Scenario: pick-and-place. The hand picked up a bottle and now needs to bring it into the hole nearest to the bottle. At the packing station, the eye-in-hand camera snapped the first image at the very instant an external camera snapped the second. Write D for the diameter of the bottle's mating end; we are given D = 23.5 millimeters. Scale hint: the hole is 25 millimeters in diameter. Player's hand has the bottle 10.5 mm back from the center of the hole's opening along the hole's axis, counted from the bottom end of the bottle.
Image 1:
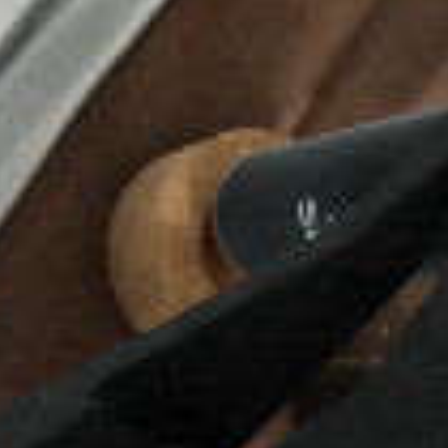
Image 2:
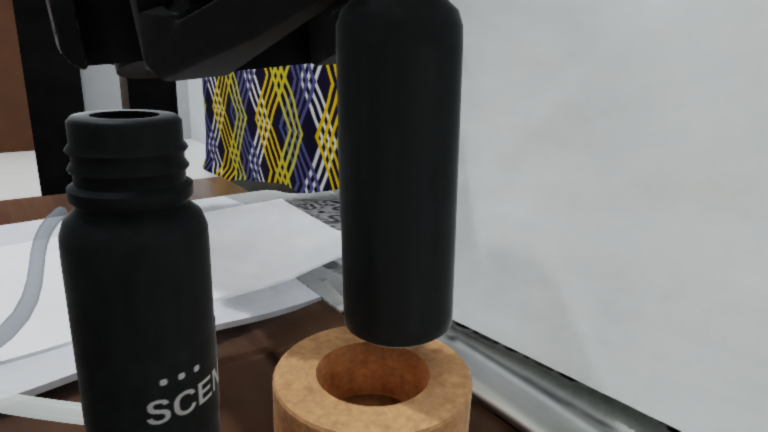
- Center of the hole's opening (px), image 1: (263, 245)
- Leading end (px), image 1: (269, 217)
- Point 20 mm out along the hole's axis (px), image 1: (316, 237)
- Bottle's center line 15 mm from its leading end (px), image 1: (314, 212)
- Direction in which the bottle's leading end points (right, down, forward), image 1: [-0.55, 0.19, 0.82]
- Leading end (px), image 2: (397, 323)
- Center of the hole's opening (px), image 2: (373, 370)
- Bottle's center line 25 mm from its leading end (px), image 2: (398, 215)
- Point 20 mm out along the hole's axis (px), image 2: (375, 287)
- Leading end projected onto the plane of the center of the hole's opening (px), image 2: (395, 365)
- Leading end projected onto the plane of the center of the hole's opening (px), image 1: (243, 223)

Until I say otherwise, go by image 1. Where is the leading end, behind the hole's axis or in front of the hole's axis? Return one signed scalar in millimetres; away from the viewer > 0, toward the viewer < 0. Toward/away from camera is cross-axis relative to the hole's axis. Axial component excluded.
-3.1

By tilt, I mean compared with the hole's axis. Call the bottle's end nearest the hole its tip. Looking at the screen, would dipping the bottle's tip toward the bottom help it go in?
Yes

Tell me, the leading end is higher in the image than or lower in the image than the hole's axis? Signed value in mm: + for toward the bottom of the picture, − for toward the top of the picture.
-4.7

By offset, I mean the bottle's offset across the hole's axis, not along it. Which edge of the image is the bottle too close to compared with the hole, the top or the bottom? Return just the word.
top

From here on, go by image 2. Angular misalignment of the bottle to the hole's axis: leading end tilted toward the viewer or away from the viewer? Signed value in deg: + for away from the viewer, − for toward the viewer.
1

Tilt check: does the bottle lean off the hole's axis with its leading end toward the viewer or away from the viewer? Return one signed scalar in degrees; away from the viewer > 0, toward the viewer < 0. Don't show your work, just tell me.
1
